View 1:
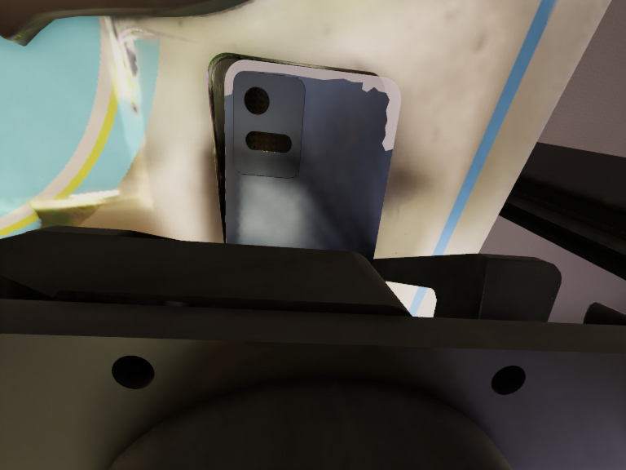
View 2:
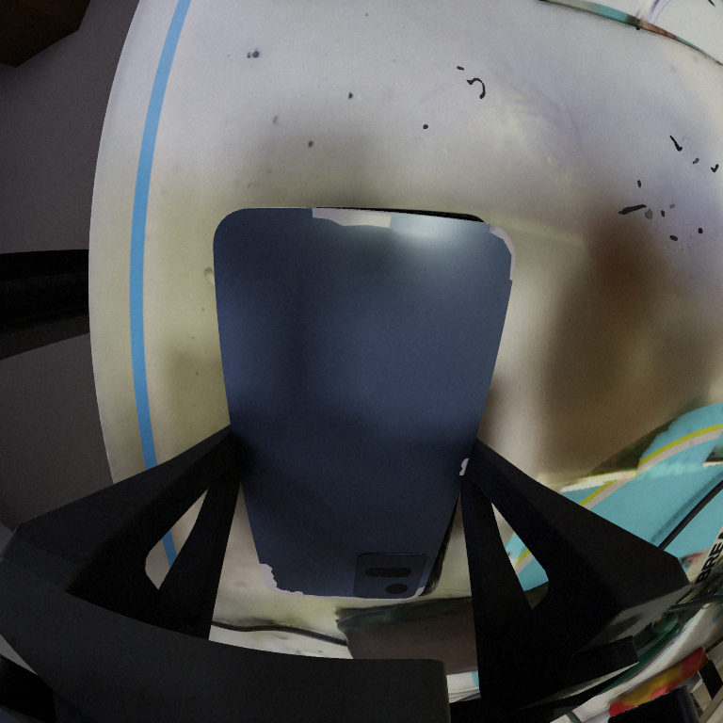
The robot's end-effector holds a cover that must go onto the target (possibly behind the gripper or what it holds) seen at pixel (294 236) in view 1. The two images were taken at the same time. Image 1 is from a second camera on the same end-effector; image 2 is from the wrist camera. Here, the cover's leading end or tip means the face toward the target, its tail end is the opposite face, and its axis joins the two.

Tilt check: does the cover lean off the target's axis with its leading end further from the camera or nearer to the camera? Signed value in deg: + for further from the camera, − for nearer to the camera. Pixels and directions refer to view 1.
13
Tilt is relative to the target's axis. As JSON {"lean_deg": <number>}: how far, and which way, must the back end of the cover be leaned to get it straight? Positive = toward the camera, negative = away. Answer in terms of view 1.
{"lean_deg": -13}
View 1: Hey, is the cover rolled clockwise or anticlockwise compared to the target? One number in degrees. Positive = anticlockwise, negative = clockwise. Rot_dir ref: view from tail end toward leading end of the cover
-2
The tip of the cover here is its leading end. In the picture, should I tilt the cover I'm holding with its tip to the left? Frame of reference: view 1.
Yes
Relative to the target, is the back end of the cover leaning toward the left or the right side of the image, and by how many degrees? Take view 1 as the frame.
Toward the left side, 5 degrees
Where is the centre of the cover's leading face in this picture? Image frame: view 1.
(300, 259)
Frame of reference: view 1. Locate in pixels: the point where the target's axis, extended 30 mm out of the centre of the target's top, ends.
(300, 267)
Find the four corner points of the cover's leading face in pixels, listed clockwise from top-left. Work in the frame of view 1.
(224, 67), (402, 89), (350, 384), (227, 381)
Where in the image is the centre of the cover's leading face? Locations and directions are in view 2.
(350, 478)
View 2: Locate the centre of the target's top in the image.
(362, 443)
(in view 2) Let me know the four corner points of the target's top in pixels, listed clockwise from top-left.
(260, 207), (495, 215), (436, 596), (276, 576)
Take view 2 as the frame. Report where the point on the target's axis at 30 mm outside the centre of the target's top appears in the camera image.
(350, 488)
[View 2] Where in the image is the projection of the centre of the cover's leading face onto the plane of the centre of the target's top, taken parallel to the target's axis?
(360, 444)
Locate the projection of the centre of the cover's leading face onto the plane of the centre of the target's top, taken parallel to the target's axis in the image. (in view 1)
(295, 235)
